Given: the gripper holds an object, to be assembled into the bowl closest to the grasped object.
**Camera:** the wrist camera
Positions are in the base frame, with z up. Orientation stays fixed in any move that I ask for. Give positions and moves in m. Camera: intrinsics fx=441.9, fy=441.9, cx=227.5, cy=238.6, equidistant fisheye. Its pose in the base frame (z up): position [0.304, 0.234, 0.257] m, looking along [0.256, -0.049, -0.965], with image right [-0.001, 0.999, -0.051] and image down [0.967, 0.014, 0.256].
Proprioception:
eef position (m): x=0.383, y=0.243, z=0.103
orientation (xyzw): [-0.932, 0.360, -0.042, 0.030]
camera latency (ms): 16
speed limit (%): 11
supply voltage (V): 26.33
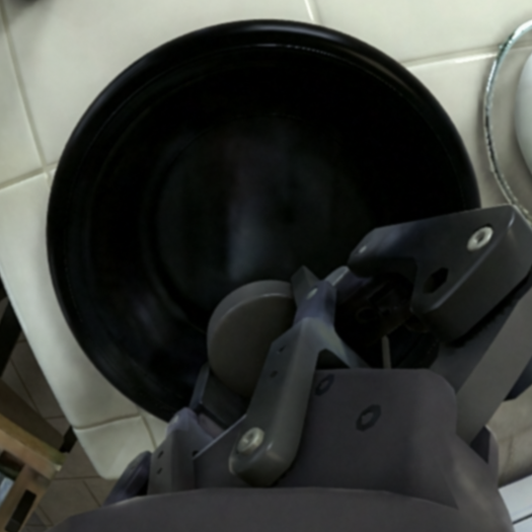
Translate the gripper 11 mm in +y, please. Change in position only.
x=0.000, y=0.011, z=0.000

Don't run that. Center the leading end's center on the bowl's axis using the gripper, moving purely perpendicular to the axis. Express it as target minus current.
x=-0.026, y=0.001, z=0.000
